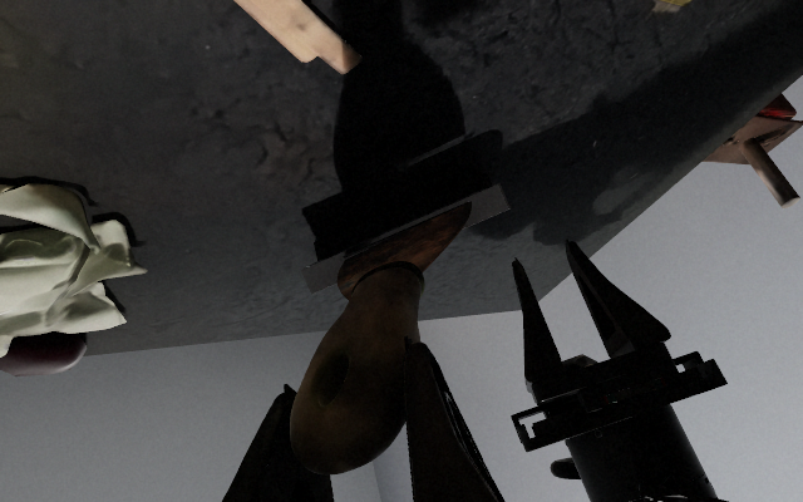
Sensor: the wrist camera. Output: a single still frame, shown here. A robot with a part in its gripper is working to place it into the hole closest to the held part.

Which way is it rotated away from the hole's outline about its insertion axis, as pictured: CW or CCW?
CCW

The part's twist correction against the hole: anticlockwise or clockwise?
The twist correction is clockwise.

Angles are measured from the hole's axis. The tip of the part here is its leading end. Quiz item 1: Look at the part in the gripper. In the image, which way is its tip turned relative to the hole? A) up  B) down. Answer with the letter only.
A
